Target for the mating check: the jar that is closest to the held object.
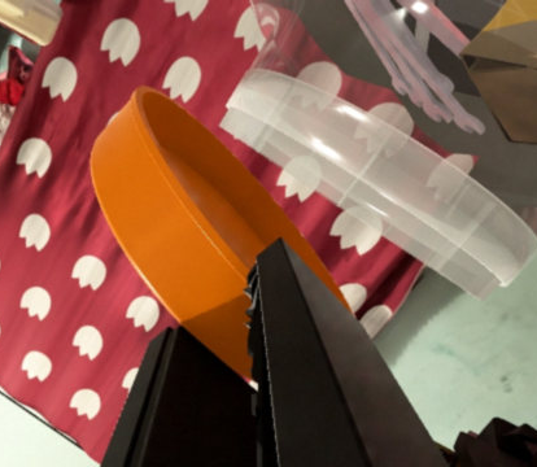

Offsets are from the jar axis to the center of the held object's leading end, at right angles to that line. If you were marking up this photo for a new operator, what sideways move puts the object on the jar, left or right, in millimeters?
Right, 21 mm
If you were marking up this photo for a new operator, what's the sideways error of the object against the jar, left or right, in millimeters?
Left, 21 mm
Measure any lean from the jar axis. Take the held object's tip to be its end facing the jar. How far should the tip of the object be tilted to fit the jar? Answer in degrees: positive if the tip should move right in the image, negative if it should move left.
-16°
